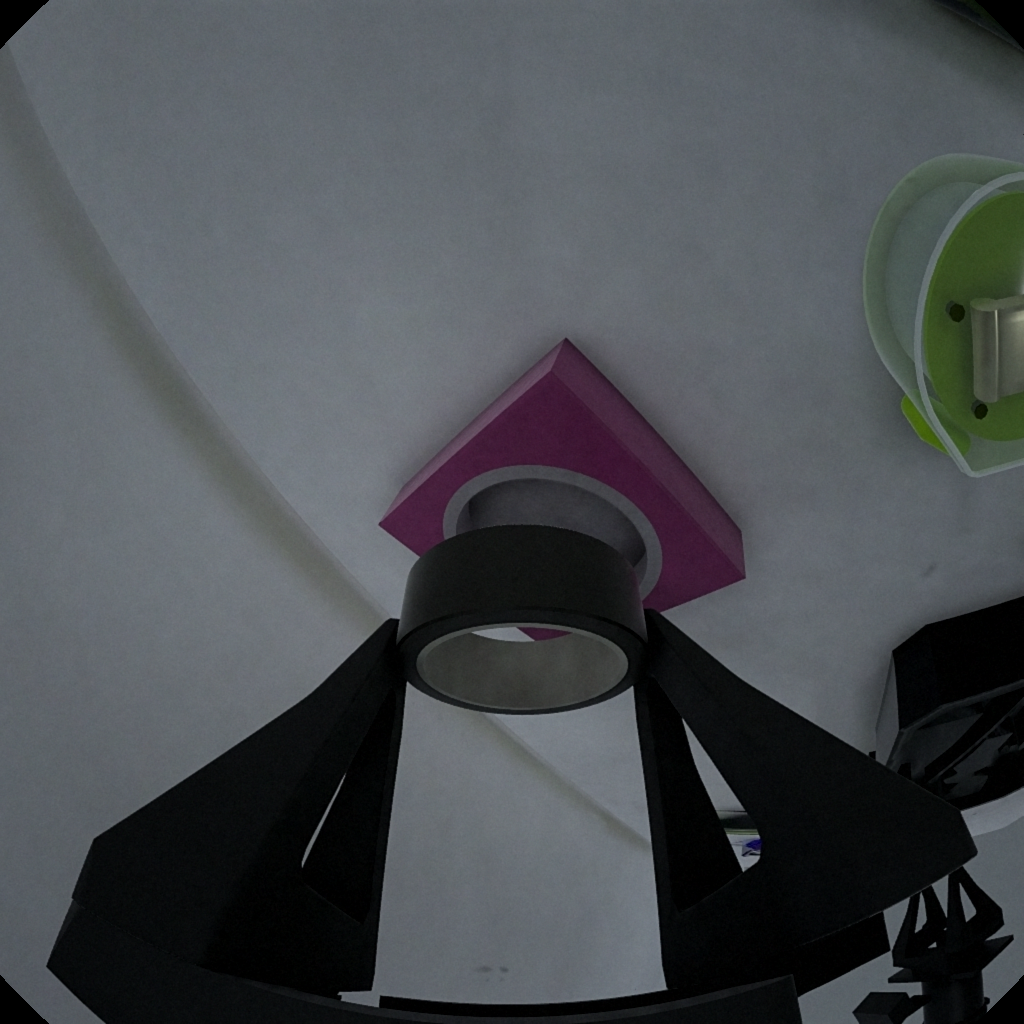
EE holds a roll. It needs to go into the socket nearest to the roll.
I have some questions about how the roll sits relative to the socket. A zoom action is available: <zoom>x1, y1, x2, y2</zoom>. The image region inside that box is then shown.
<zoom>230, 280, 690, 740</zoom>
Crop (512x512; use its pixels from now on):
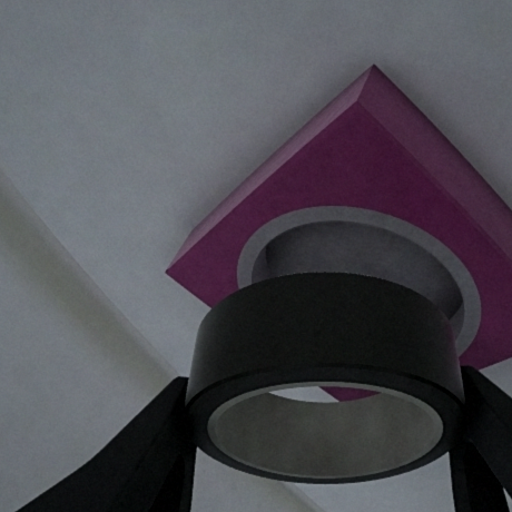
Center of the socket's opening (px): (354, 306)
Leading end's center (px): (325, 356)
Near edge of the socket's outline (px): (379, 227)
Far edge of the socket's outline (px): (336, 364)
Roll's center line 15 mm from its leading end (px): (325, 424)
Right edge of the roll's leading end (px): (447, 364)

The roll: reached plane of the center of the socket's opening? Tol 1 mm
No
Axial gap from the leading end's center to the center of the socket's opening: 24.6 mm
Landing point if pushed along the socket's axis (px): (352, 270)

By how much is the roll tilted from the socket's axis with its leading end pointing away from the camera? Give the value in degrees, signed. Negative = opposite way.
-0.5

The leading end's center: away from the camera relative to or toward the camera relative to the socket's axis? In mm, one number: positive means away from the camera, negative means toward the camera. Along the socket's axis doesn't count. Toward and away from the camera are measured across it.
-11.9

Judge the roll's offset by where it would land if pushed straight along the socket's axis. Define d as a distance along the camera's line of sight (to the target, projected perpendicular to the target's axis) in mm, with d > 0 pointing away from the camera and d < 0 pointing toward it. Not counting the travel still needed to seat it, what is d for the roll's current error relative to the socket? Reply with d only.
-11.9

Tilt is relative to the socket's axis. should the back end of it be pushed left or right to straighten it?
left

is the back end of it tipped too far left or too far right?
right
